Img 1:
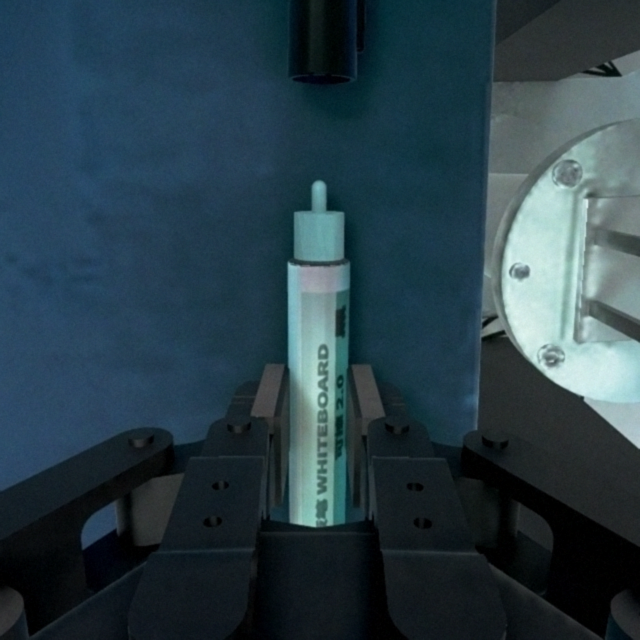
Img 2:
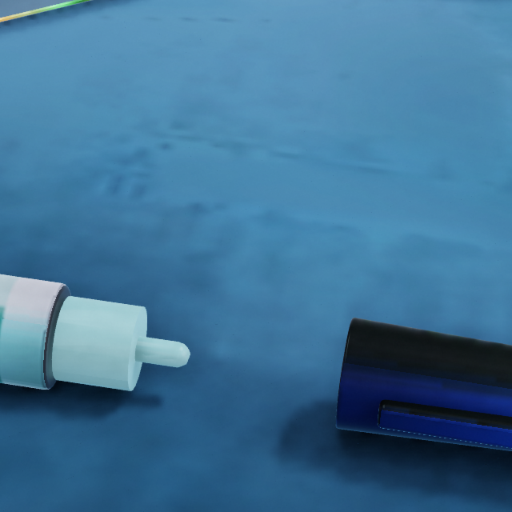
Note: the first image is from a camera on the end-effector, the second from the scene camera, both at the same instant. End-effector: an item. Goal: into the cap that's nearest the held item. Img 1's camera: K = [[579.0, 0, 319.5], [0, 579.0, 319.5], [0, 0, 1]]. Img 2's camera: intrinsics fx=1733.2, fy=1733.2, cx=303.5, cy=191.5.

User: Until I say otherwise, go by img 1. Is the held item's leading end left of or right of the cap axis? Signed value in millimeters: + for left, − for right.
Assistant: 0.4
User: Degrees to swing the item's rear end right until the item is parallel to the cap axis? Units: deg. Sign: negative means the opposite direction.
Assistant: 0
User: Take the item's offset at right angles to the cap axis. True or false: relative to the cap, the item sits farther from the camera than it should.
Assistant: True
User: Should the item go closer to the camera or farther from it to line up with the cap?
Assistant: Closer
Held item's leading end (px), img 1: [319, 180]
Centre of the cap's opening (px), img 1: [321, 79]
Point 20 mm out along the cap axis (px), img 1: [320, 168]
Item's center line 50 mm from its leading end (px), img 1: [318, 372]
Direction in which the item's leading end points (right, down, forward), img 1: [0.00, -0.97, -0.25]
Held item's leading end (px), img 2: [189, 356]
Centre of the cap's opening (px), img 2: [344, 372]
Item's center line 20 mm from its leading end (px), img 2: [57, 337]
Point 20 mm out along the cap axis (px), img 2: [209, 352]
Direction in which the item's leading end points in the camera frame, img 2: [0.99, 0.14, -0.09]
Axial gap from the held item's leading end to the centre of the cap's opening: 22.9 mm
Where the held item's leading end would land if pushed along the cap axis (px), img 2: [343, 379]
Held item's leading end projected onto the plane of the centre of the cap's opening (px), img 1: [320, 80]
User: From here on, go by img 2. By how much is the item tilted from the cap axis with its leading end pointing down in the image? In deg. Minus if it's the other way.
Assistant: 0
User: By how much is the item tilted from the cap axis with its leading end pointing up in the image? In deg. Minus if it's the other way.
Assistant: 0
